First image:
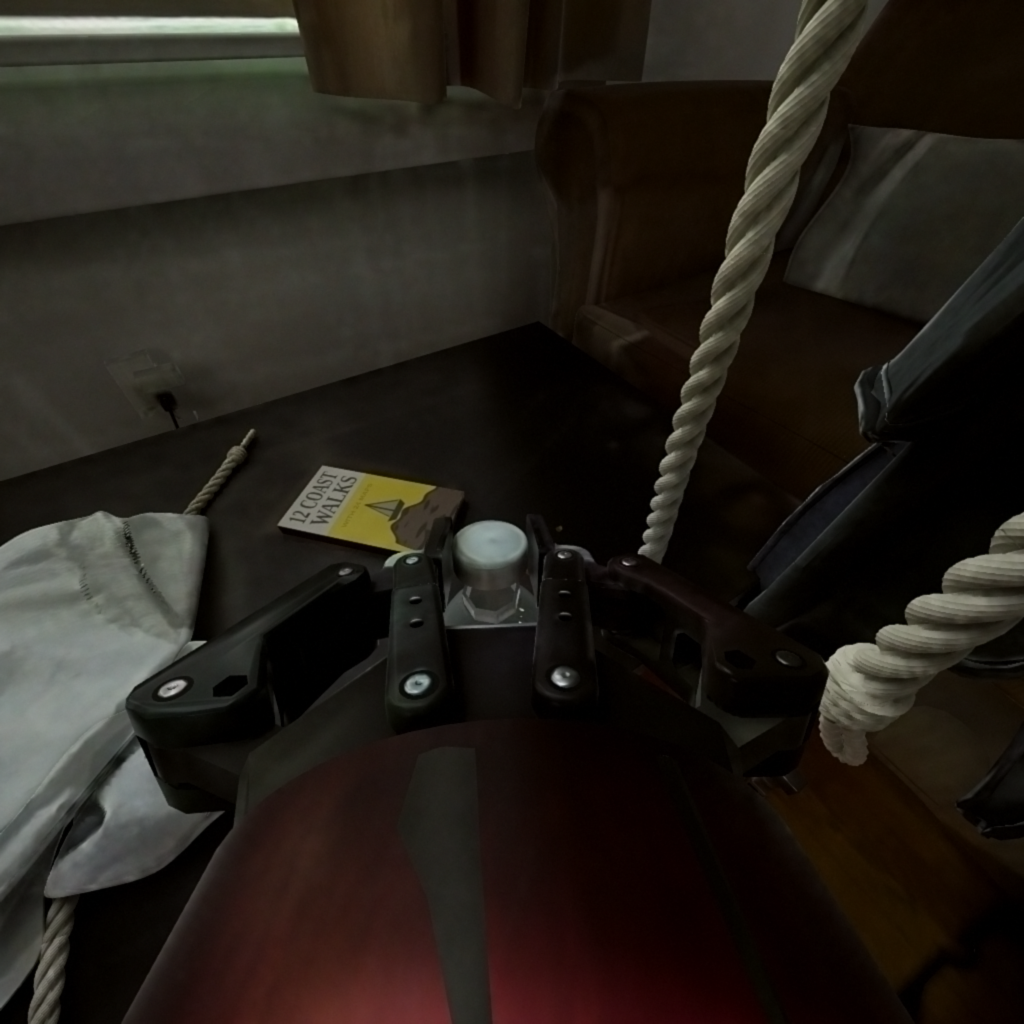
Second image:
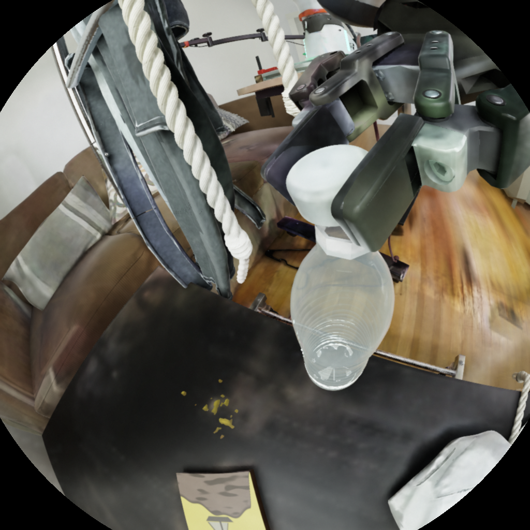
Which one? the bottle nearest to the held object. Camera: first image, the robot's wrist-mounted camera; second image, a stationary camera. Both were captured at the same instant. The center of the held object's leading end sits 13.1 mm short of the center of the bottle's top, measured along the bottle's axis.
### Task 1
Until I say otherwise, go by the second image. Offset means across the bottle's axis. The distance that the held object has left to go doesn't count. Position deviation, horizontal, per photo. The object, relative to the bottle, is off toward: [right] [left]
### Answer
Left
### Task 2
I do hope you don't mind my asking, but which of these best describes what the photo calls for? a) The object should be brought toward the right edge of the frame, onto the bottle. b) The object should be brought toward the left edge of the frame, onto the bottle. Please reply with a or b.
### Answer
a
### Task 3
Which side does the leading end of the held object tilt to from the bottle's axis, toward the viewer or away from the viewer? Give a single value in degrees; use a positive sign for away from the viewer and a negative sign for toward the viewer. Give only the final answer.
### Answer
11
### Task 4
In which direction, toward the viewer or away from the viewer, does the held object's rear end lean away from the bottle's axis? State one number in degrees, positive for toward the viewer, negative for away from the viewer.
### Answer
11
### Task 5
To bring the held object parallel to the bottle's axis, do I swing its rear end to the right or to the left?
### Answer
right
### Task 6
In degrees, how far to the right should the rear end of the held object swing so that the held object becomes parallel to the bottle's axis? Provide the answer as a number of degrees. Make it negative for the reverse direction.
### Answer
11
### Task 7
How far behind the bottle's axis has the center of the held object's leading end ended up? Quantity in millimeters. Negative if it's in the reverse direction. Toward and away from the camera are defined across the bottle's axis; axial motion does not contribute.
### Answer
-2.1
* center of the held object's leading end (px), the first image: (490, 564)
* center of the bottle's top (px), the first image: (491, 588)
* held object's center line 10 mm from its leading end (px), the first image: (489, 544)
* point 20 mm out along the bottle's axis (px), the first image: (489, 561)
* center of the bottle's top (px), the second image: (345, 221)
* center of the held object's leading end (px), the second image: (338, 194)
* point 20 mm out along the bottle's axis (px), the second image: (343, 173)
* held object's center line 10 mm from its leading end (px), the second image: (329, 171)
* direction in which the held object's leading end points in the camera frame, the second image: [0.47, 0.51, 0.72]
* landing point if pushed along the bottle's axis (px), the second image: (339, 225)
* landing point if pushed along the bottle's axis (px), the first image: (491, 581)
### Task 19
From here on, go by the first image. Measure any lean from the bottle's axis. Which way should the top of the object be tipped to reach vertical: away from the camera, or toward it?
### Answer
toward
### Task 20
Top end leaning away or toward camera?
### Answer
away
